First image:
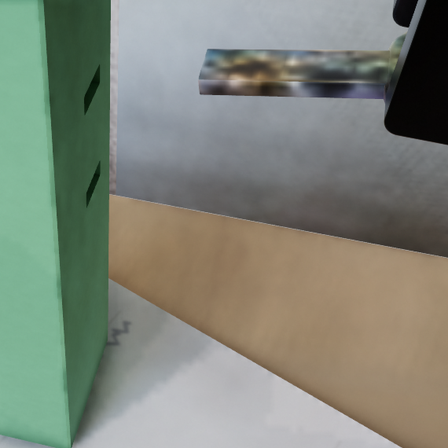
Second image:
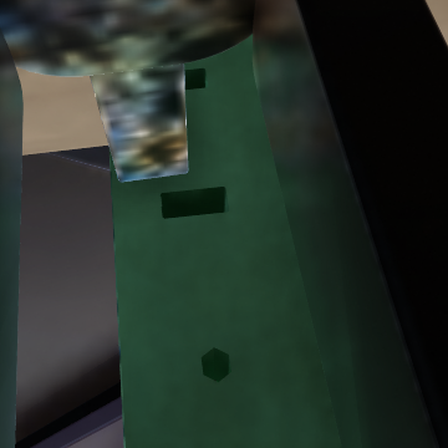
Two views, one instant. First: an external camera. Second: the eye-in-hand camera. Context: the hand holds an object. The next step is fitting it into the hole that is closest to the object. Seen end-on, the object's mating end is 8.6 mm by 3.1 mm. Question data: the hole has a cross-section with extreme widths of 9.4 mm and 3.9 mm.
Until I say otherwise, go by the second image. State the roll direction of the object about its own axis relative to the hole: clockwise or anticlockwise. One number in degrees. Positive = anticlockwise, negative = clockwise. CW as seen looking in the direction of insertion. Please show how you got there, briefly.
Across its leading end, its midline runs from (117, 170) to (186, 161)
Matched to the hole, that would run from (117, 169) to (187, 162)
So it's rolled about 2° anticlockwise
=> 2

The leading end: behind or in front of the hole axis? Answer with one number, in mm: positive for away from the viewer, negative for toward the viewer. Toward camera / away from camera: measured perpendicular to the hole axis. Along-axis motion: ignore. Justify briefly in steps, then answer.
The second image: leading end at (152, 165), hole at (194, 202)
The first image: leading end at (203, 71), hole at (92, 89)
Let g be the gap along the axis, d the offset away from the second image's camera, and s the offset to the right in the second image
s ≈ -5.1 mm
In the second image it looks 4.4 mm out along the axis: 0.46 g + 0.89 d + 0.04 s = 4.4
In the first image it looks 17.2 mm out along the axis: 0.97 g + 0.13 d - 0.18 s = 17.2
Solving: g = 17.3 mm, d = -3.8 mm
=> -3.8

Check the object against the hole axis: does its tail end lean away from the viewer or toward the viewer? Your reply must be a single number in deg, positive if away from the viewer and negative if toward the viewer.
-11

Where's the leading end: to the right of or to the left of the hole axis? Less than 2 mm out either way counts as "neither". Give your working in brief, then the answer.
Leading end at (152, 165), hole at (194, 202)
Gap along the axis ≈ 17.3 mm
Pushed straight in, it lands at (160, 230)
Its miss has a component of 36.4 px to the left
Scale that way ≈ 7.18 px/mm
Offset = 36.4 / 7.18 = 5.1 mm
=> left
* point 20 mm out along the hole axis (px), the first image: (211, 111)
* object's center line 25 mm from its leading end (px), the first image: (361, 74)
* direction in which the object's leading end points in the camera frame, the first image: [-0.97, -0.08, 0.25]
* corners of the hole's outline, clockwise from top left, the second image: (159, 193), (225, 186), (229, 211), (162, 218)
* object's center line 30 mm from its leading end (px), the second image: (136, 48)
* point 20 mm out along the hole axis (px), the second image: (190, 123)
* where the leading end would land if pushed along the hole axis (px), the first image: (100, 52)
